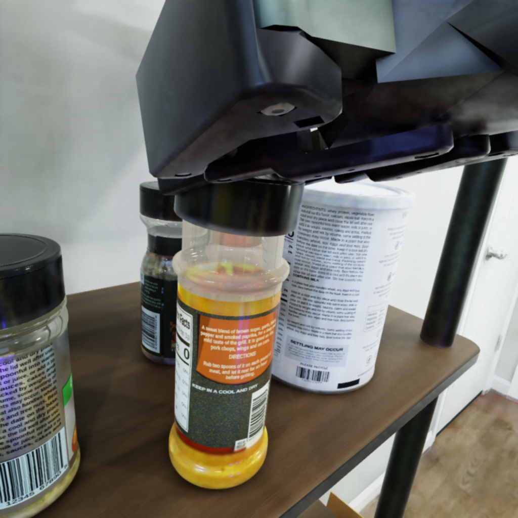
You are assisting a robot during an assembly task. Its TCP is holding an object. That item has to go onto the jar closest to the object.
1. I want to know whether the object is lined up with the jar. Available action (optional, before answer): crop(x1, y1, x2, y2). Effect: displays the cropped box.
crop(100, 140, 330, 370)
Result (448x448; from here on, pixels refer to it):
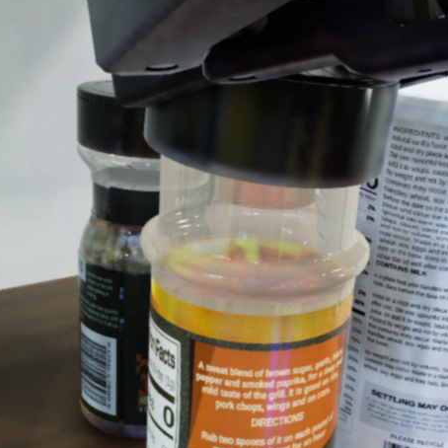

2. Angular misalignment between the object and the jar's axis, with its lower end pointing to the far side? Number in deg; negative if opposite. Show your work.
If it were straight, the object would be seen about 78° from end-on
It's seen about 75° from end-on
Its rear end leans 78 - 75 = 3° to the near side, so its lower end points to the far side
Answer: 3

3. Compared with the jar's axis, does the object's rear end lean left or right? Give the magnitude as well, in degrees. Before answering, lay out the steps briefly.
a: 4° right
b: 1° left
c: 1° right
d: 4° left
Lower end at (265, 148)
10 mm back along its center line: (271, 105)
If it were straight, that would be at (268, 104)
The difference has a component of 3.1 px right
At about 4.43 px/mm, that's 3.1 / 4.43 = 0.7 mm
Its rear end leans asin(0.7 / 10) = 4° that way, so its lower end points left
Answer: a

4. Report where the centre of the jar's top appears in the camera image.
(257, 227)

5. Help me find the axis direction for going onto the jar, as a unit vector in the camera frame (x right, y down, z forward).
[-0.09, 0.94, 0.32]

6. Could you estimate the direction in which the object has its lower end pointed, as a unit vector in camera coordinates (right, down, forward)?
[-0.16, 0.92, 0.36]

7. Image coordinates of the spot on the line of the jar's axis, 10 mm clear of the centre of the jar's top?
(260, 187)

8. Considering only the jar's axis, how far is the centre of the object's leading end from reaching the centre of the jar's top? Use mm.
19.4 mm

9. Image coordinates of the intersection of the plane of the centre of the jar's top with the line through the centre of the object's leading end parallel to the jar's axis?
(259, 227)

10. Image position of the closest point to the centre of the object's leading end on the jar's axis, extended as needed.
(263, 147)
